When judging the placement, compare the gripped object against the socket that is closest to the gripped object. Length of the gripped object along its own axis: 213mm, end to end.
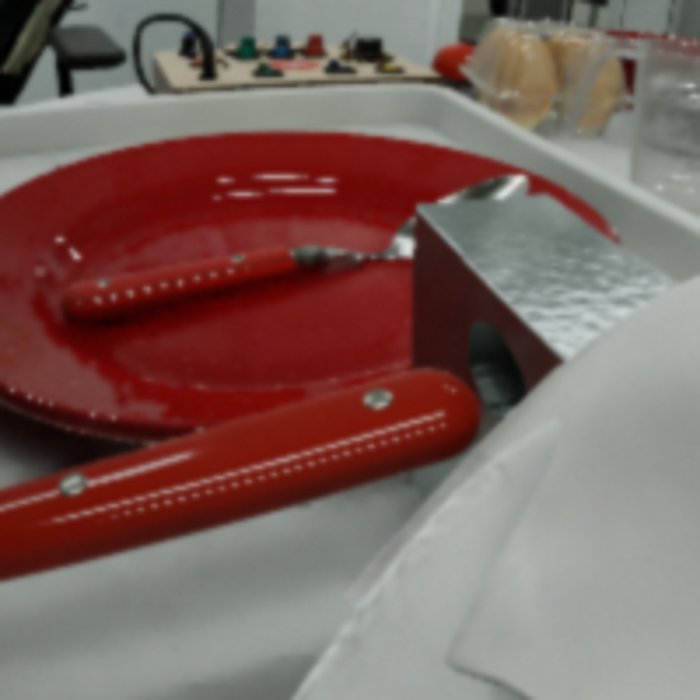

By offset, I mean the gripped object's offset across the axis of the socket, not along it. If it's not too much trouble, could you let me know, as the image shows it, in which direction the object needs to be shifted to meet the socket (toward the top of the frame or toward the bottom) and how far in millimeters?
Toward the top of the frame, 4 mm

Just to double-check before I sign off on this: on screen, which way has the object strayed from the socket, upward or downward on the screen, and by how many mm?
Downward, 4 mm

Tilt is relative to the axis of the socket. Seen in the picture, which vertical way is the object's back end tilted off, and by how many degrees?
Down, 4°

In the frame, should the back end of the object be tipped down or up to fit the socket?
up

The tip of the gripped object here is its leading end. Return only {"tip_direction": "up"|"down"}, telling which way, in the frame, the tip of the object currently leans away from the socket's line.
{"tip_direction": "up"}

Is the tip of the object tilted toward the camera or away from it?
toward

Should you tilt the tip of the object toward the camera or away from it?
away
